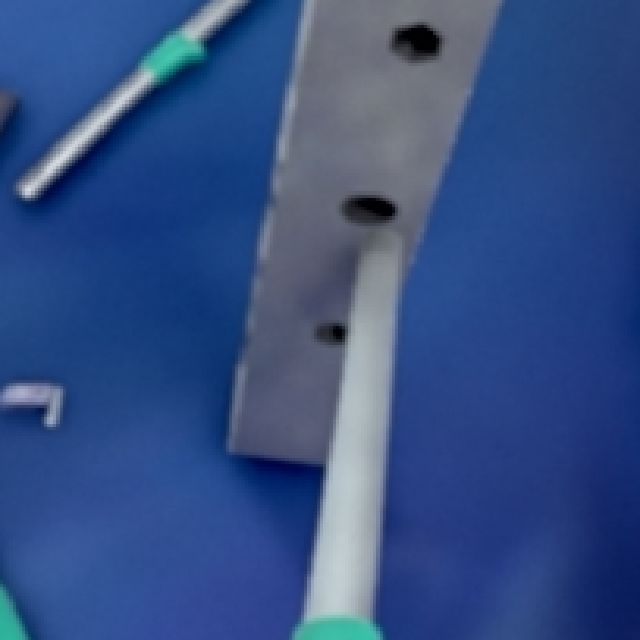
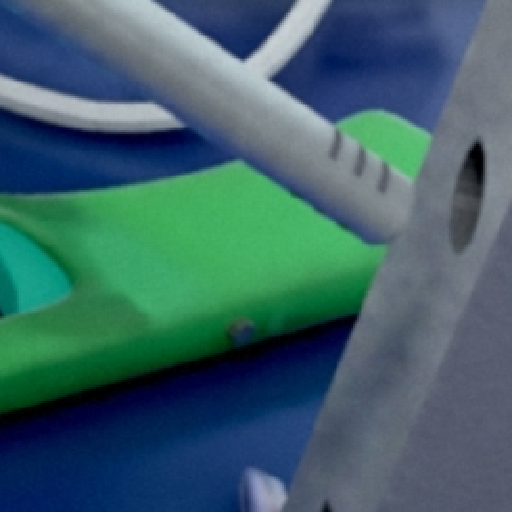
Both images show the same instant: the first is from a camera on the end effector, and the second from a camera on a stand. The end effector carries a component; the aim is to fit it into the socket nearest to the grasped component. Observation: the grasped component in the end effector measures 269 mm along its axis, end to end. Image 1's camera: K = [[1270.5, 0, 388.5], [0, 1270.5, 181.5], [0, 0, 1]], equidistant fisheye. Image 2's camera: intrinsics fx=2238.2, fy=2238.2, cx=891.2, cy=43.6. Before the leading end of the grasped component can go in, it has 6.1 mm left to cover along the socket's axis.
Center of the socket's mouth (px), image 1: (369, 209)
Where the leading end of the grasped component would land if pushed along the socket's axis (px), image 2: (465, 232)
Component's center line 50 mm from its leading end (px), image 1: (374, 385)
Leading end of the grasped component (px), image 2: (398, 219)
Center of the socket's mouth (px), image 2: (468, 197)
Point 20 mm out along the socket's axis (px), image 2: (245, 152)
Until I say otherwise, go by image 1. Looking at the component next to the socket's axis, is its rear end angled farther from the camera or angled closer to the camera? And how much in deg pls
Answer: Closer, 23.7 degrees
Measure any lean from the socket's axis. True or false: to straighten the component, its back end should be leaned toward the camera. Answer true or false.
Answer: false
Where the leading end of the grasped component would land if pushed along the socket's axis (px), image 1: (384, 216)
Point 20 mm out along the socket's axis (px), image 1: (363, 290)
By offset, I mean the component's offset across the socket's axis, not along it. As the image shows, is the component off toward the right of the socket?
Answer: Yes
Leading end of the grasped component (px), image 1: (382, 240)
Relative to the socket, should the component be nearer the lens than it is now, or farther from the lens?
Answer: Nearer
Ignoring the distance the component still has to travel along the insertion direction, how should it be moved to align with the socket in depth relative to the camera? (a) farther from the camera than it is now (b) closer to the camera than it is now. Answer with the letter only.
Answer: b
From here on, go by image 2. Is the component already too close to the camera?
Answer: Yes
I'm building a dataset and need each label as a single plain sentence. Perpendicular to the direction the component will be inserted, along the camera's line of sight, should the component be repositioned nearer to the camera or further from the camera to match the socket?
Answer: It should be repositioned further from the camera.
